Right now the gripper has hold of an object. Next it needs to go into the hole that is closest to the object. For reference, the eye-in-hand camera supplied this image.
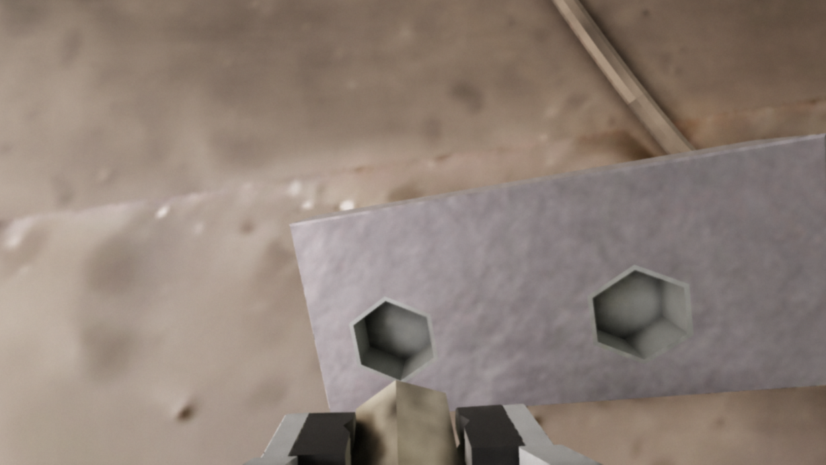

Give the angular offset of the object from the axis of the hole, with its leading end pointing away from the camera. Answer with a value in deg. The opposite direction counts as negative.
-8
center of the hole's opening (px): (393, 341)
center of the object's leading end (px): (405, 421)
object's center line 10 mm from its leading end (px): (407, 461)
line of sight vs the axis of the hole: 28 degrees
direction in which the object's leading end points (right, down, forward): [-0.03, -0.31, 0.95]
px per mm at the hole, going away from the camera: 2.8
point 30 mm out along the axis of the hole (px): (374, 395)
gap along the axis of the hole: 36.5 mm
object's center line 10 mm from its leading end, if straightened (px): (399, 453)
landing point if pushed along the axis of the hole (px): (419, 346)
